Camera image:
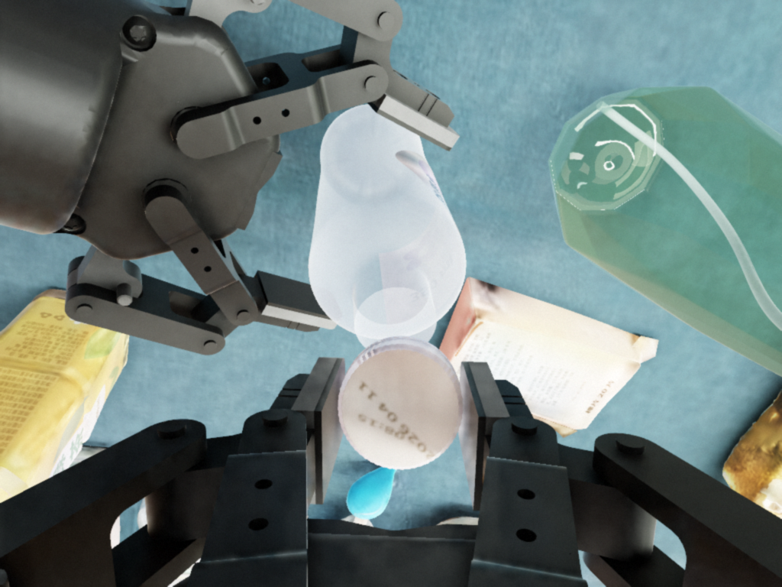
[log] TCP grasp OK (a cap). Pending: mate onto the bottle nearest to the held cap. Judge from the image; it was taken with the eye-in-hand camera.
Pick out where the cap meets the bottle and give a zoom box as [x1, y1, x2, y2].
[300, 240, 560, 500]
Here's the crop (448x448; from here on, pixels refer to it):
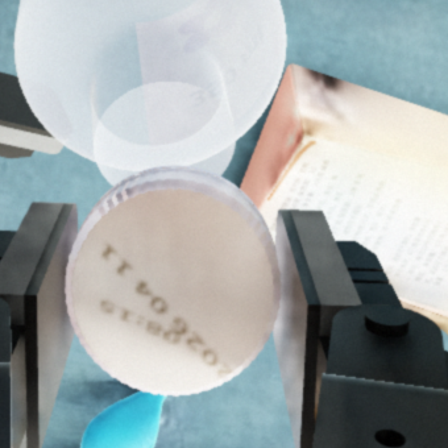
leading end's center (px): (175, 265)
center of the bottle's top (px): (164, 143)
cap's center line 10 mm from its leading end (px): (174, 276)
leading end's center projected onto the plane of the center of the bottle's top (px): (164, 199)
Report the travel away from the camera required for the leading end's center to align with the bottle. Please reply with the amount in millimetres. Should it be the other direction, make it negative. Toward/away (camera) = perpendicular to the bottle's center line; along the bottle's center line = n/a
-11.7
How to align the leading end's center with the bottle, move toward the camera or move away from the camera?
toward
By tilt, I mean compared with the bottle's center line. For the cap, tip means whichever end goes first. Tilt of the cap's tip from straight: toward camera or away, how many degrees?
Away, 31°
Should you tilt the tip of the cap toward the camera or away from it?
toward
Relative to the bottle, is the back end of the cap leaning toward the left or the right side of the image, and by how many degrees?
Toward the left side, 2 degrees
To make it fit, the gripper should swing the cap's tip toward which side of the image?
Left
